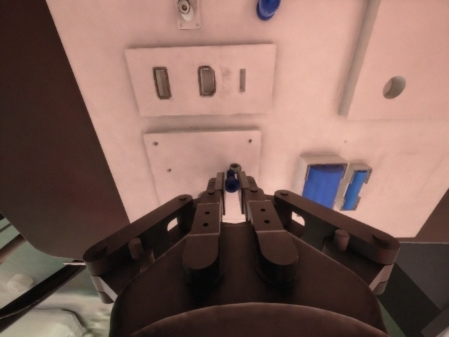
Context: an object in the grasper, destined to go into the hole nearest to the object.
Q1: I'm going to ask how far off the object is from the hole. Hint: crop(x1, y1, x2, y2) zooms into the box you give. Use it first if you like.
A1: crop(180, 110, 280, 210)
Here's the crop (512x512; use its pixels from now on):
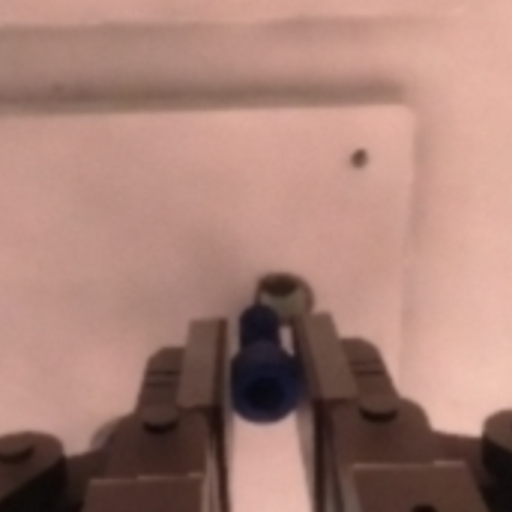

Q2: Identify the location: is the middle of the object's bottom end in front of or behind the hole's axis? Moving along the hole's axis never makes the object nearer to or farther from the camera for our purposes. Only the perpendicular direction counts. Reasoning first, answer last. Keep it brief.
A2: Leading end at [258, 321], hole at [282, 300]
Gap along the axis ≈ 1.2 mm
Pushed straight in, it lands at [258, 318]
Its miss has a component of 15.4 px away from the viewer
Scale that way ≈ 4.36 px/mm
Offset = 15.4 / 4.36 = 3.5 mm
Answer: Behind

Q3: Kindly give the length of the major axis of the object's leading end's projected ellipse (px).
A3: 40 px

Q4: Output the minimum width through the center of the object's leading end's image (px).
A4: 36 px

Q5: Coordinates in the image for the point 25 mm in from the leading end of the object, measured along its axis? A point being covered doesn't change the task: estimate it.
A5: [263, 385]

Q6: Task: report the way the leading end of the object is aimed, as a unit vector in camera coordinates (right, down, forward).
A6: [0.00, -0.44, 0.90]

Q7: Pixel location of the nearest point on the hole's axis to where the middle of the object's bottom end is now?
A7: [282, 303]
